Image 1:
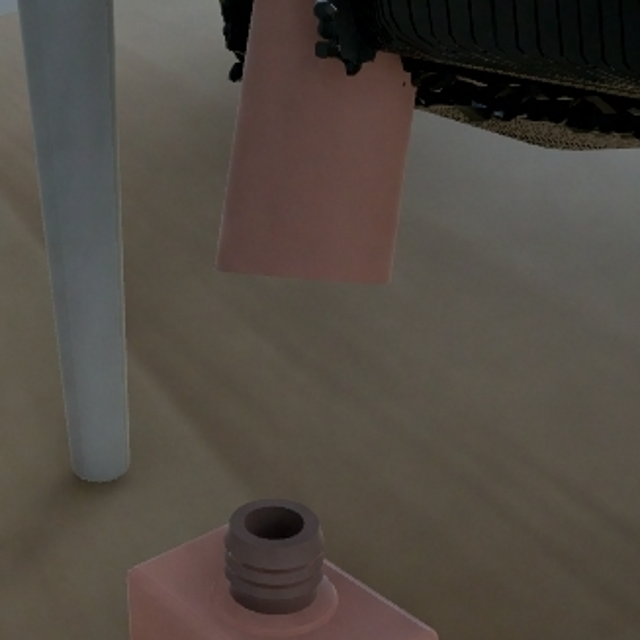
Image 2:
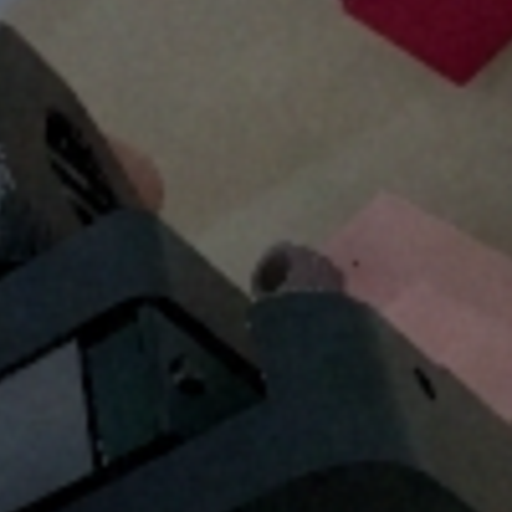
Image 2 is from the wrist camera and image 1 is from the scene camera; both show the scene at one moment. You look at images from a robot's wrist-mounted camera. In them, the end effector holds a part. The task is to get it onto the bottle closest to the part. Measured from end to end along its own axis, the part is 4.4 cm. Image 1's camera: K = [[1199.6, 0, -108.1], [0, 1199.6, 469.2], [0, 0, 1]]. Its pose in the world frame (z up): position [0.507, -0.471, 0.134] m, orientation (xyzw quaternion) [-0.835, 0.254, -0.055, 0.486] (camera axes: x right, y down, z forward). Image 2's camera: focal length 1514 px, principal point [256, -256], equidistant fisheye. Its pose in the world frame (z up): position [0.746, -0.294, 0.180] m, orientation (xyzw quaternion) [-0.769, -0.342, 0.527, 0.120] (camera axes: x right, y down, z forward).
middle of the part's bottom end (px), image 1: [300, 276]
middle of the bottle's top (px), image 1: [273, 522]
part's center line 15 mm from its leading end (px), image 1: [321, 126]
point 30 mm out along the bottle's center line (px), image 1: [277, 285]
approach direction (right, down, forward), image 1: [0.16, 0.84, 0.52]
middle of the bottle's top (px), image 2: [274, 272]
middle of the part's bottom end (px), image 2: [108, 203]
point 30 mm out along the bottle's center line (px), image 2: [113, 190]
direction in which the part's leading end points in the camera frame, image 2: [0.46, 0.50, 0.73]
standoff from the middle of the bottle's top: 30.5 mm
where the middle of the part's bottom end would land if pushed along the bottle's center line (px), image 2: [273, 287]
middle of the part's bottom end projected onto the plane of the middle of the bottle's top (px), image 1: [294, 518]

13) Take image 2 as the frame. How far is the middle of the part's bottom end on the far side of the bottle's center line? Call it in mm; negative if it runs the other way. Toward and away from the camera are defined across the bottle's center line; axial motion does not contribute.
-1.4

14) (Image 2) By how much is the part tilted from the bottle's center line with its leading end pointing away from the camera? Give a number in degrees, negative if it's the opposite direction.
24

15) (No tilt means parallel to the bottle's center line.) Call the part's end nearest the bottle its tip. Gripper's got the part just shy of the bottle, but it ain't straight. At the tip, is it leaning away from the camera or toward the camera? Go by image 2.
Away

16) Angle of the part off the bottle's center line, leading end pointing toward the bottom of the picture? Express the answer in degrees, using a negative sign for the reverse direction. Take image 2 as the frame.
-1

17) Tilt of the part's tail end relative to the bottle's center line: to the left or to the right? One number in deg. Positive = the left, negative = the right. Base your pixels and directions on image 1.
-7

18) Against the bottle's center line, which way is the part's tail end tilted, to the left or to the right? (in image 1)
right
